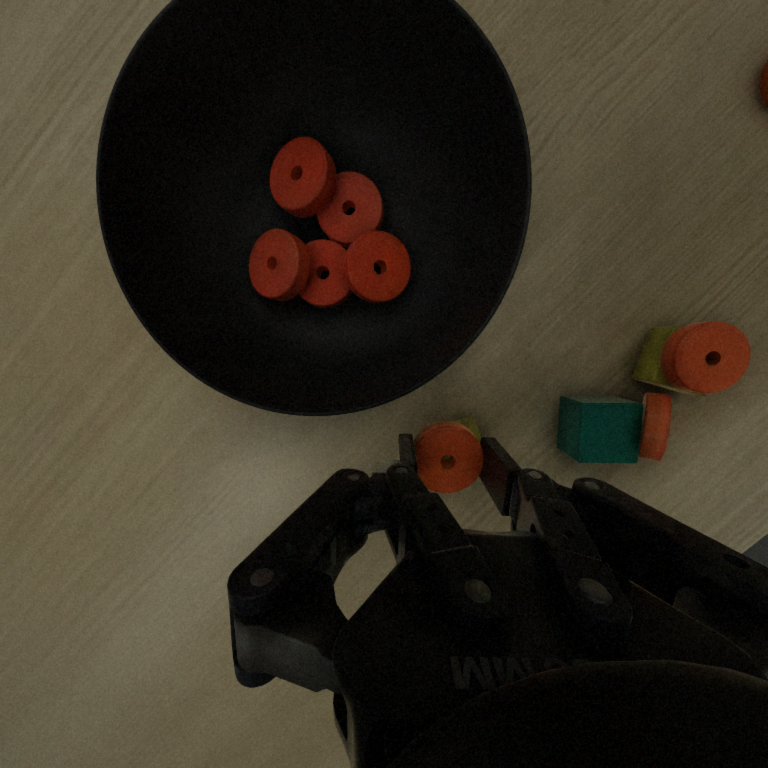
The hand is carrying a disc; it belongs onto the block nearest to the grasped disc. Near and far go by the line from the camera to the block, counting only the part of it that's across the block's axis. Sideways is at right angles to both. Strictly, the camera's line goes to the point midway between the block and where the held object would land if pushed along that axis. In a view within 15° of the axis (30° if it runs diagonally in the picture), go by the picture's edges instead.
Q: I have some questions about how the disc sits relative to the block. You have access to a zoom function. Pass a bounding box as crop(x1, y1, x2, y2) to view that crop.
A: crop(300, 350, 490, 540)
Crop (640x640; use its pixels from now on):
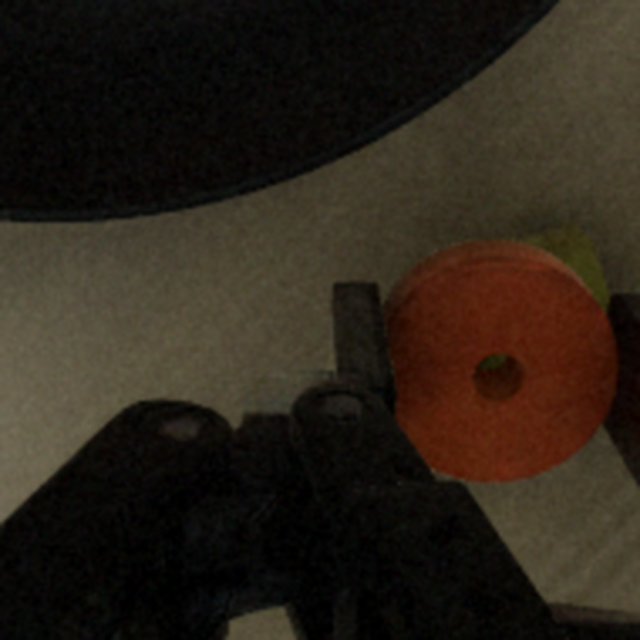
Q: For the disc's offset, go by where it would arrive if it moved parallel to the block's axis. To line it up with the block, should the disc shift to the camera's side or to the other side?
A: the other side
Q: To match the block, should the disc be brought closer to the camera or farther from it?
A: Farther
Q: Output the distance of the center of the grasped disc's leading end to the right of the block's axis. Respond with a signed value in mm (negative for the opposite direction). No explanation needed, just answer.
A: -7.2
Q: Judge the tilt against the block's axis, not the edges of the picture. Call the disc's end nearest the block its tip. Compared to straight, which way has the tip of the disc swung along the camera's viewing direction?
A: Toward the camera
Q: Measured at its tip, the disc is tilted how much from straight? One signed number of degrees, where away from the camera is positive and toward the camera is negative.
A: -7°
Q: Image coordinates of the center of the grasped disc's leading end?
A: [485, 346]
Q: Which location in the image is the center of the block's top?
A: [530, 340]
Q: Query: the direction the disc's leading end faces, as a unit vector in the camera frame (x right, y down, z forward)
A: [0.00, -0.23, 0.97]
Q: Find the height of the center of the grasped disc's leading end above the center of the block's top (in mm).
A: 19.5
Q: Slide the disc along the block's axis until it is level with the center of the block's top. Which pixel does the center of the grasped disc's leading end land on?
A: [470, 308]
